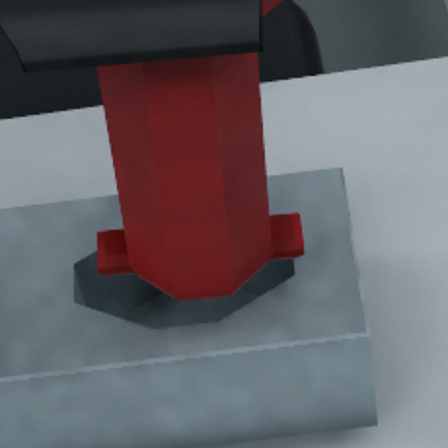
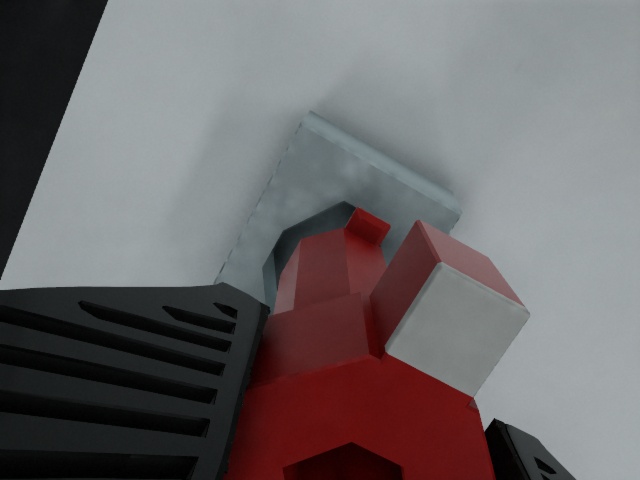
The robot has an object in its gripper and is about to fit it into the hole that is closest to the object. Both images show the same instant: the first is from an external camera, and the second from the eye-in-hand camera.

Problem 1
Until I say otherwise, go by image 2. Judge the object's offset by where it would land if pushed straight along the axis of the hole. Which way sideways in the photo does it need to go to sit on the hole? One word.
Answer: left

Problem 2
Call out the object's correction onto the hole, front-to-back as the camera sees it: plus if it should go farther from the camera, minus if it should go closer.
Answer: +2.4 mm

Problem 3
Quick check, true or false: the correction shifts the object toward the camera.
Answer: False

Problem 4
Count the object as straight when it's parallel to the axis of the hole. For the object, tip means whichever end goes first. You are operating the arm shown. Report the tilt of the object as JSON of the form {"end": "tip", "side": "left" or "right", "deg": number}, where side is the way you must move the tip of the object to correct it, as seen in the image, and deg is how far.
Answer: {"end": "tip", "side": "right", "deg": 4}
